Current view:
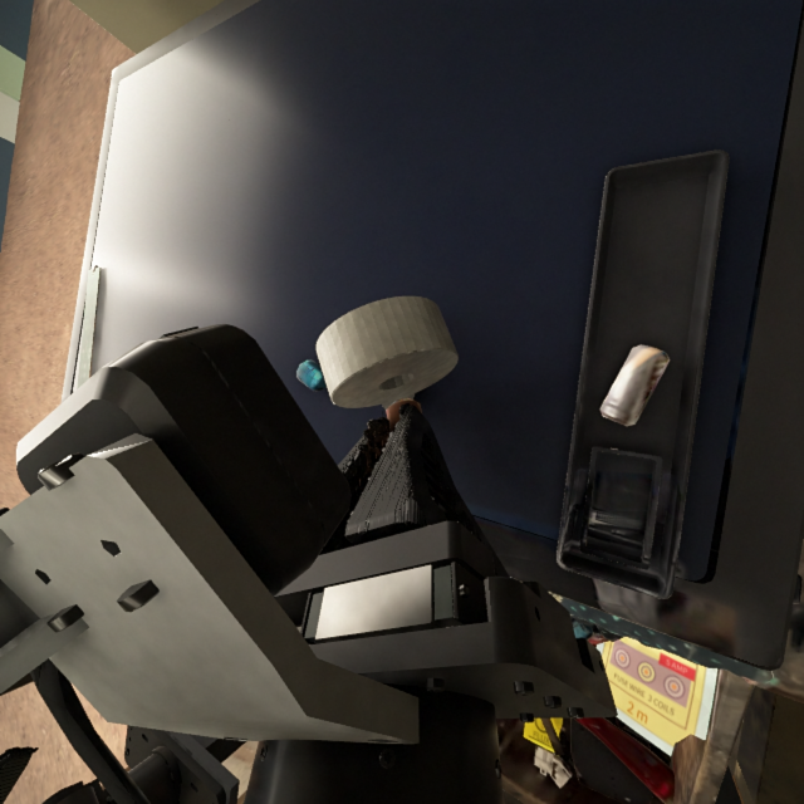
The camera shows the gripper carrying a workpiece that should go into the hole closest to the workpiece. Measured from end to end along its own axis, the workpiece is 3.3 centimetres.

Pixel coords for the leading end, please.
(402, 403)
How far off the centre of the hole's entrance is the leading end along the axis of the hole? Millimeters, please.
10.1 mm
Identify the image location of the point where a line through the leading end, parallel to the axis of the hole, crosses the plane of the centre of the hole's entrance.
(395, 384)
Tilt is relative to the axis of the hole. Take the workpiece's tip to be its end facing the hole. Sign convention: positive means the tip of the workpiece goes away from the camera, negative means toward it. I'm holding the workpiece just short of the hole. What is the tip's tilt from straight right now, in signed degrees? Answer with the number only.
8.7
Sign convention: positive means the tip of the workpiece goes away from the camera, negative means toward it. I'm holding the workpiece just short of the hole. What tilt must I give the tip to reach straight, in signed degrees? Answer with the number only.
-8.7
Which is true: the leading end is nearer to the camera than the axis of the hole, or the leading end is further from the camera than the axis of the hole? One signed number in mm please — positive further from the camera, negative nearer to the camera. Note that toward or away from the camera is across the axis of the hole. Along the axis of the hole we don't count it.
2.5
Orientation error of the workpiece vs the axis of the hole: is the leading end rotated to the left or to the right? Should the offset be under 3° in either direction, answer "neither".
Right
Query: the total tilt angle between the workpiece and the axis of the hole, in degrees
10.9
